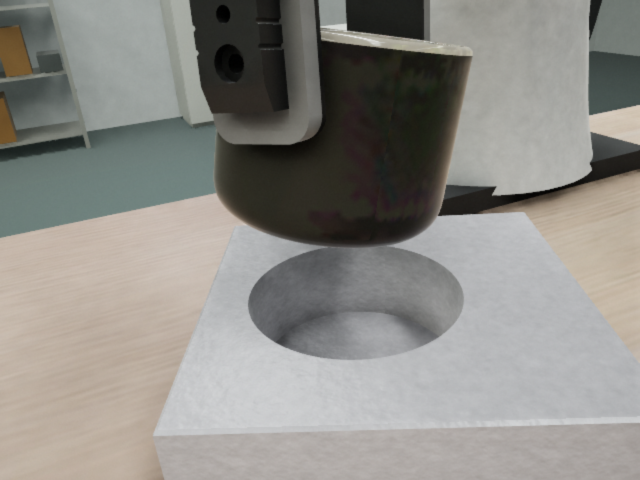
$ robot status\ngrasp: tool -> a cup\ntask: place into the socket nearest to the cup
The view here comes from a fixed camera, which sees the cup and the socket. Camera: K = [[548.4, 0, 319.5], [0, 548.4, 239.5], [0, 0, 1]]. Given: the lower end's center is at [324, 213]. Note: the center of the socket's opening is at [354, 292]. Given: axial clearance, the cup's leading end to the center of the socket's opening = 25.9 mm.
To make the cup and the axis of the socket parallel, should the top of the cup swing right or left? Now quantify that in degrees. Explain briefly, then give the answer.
Lower end at [324, 213]
30 mm back along its center line: [339, 95]
If it were straight, that would be at [316, 96]
The difference has a component of 22.7 px right
At about 4.21 px/mm, that's 22.7 / 4.21 = 5.4 mm
Its top leans asin(5.4 / 30) = 10° that way, so its lower end points left
Answer: Left, 10°
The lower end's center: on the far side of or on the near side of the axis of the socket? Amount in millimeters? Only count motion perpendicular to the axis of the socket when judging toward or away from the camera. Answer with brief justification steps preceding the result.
Lower end at [324, 213], socket at [354, 292]
Gap along the axis ≈ 25.9 mm
Pushed straight in, it lands at [330, 297]
Its miss has a component of 3.9 px to the near side
Scale that way ≈ 1.9 px/mm
Offset = 3.9 / 1.9 = 2.1 mm
Answer: Near side, 2.1 mm
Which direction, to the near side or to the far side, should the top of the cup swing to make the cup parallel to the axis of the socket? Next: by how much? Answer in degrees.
Near side, 4°
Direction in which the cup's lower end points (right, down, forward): [-0.12, 0.92, 0.38]
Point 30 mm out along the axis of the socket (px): [350, 194]
